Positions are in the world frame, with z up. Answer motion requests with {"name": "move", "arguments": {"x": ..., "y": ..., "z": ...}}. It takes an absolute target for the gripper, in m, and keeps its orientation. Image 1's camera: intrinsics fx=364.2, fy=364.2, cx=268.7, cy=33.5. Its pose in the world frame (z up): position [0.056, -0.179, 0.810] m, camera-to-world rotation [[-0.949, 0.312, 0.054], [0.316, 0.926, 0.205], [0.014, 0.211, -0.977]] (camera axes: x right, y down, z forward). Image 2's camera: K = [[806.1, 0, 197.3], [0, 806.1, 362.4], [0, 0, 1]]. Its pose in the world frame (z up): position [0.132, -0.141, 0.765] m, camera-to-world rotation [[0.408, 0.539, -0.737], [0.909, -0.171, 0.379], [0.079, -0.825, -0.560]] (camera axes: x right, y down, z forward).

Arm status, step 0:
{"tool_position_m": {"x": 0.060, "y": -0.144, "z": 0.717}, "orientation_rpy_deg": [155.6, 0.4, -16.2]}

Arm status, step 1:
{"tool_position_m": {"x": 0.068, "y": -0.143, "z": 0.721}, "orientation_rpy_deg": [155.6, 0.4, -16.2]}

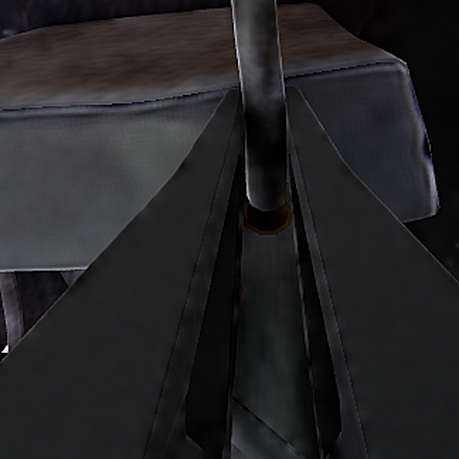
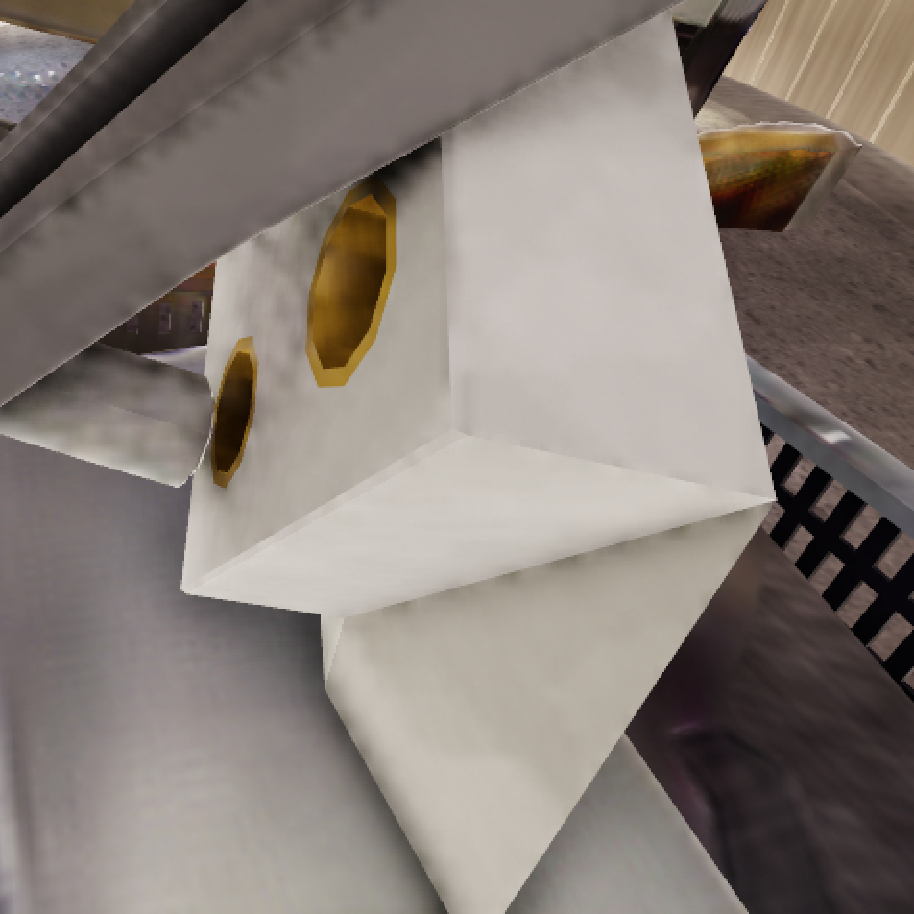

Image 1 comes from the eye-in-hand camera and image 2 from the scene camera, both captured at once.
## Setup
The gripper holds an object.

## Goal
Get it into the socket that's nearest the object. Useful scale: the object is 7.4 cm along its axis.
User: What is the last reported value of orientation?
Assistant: [155.6, 0.4, -16.2]

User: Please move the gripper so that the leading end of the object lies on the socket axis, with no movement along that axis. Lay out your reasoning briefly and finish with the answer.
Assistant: Now at {"x": 0.068, "y": -0.143, "z": 0.721}
Move by {"x": 0.000, "y": 0.001, "z": 0.003}
x: 0.068 + 0.000 = 0.068
y: -0.143 + 0.001 = -0.142
z: 0.721 + 0.003 = 0.724
Final answer: {"name": "move", "arguments": {"x": 0.068, "y": -0.142, "z": 0.724}}
